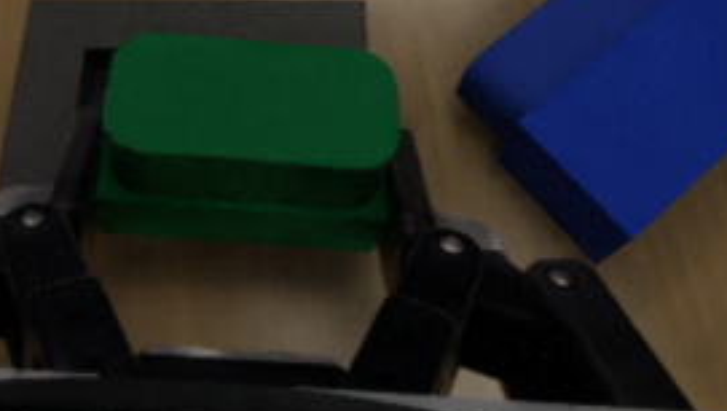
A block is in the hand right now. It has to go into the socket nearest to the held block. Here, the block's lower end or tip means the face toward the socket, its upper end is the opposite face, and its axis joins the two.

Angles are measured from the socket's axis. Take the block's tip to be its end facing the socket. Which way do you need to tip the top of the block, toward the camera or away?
toward
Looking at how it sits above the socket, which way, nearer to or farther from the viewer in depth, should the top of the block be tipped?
Toward the viewer
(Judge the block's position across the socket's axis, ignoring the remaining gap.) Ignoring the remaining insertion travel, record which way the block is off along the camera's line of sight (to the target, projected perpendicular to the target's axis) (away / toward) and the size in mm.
Toward, 24.3 mm
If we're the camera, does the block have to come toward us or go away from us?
away from us
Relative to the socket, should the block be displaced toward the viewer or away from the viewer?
Away from the viewer
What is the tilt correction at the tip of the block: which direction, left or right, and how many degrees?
Right, 9.6°
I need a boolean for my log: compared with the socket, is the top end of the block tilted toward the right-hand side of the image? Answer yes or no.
yes
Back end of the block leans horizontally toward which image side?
Right
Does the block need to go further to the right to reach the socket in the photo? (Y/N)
N
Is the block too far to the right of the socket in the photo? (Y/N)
Y
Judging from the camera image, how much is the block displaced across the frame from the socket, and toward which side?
5.3 mm toward the right
